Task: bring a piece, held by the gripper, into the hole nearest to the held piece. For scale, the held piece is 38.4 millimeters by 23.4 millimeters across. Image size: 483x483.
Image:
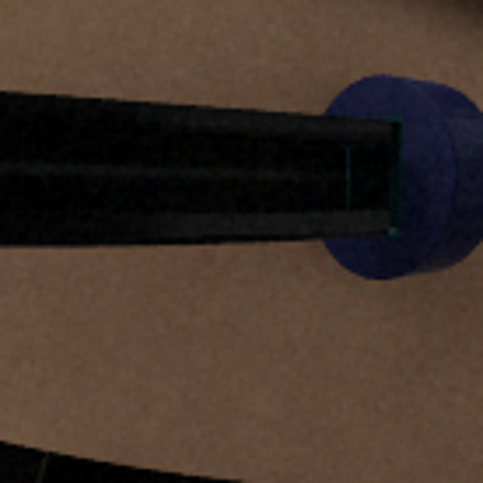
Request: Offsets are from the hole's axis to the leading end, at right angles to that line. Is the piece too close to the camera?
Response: Yes.

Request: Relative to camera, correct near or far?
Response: Far

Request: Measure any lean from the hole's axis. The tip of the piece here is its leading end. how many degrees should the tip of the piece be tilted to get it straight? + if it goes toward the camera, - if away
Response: -5°
